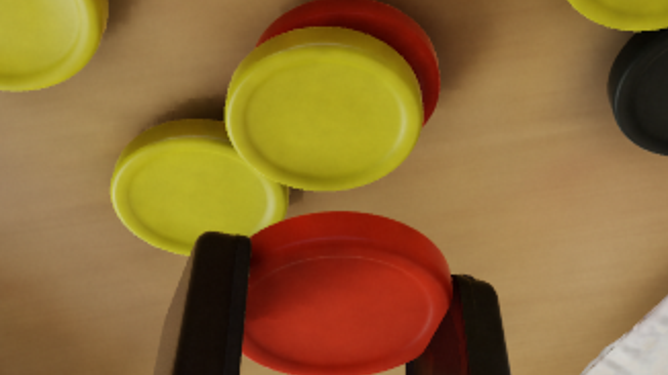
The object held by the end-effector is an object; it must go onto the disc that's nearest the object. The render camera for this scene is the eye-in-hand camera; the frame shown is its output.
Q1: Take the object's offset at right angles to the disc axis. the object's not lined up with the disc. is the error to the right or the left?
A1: to the right
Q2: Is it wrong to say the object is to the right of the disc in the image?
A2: No
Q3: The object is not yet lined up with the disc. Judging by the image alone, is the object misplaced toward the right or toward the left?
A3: Toward the right
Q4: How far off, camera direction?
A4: 5.4 mm too far from the camera.
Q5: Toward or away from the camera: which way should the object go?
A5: Toward the camera
